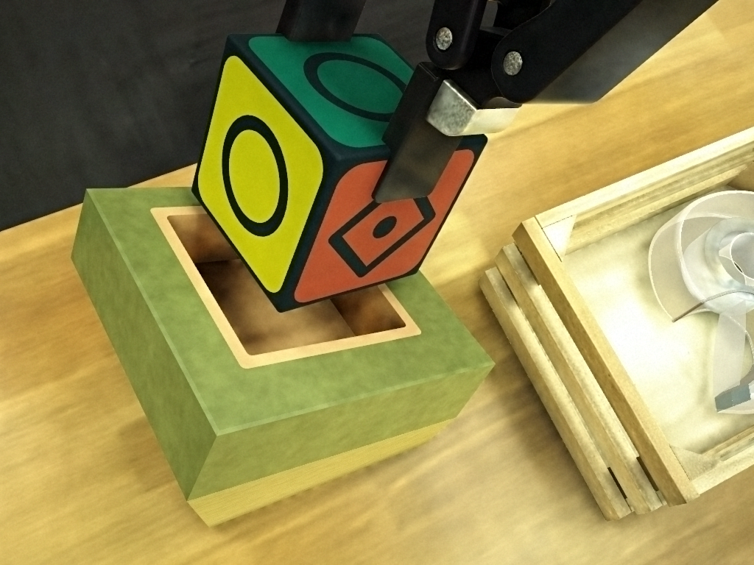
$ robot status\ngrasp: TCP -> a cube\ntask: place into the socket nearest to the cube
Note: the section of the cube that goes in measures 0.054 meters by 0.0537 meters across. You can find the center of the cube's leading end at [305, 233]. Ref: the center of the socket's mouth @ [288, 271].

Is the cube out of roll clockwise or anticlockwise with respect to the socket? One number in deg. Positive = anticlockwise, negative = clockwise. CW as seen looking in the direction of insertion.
4

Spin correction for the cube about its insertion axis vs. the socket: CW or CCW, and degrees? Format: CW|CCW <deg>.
CW 4

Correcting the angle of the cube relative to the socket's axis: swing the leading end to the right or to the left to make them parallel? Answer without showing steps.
Left

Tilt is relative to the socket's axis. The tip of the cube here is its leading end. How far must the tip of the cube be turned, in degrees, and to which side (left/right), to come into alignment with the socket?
3 degrees, left

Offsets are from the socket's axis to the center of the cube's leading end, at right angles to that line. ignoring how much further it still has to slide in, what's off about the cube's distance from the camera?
it's too far

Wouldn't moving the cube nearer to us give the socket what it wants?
Yes

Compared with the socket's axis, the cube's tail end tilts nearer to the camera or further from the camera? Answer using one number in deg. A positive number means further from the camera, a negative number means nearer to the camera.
-5

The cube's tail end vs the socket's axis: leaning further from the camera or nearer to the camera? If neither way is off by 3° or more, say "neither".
Nearer

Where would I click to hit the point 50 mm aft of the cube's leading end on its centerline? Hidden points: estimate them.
[356, 98]

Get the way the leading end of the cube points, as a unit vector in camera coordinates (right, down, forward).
[-0.33, 0.69, 0.64]

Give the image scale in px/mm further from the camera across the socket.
2.0

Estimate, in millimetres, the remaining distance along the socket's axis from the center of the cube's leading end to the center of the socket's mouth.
5.8 mm

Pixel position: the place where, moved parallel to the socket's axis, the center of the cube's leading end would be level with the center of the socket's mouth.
[299, 247]

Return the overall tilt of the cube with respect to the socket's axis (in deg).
6°
